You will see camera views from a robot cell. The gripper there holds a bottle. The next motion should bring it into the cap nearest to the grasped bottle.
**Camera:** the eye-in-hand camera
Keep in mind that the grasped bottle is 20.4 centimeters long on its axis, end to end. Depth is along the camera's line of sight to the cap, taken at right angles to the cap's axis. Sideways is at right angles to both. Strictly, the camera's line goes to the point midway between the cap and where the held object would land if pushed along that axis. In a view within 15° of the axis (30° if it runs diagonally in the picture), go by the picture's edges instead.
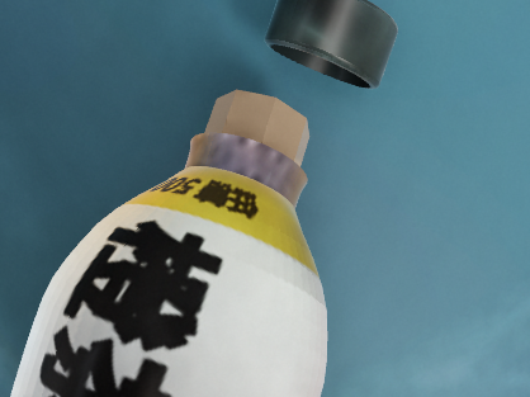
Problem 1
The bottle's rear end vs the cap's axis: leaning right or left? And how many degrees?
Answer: 3° right
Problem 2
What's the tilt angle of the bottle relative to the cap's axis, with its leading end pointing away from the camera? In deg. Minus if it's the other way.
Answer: +25
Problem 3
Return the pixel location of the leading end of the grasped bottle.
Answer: (263, 117)
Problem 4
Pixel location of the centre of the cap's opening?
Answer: (320, 65)
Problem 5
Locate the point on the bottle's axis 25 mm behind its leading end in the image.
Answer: (233, 208)
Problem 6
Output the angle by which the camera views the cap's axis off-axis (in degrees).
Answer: 82
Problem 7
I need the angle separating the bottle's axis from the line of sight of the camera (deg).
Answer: 65
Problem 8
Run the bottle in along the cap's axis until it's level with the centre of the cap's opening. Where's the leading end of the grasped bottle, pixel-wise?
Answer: (287, 52)
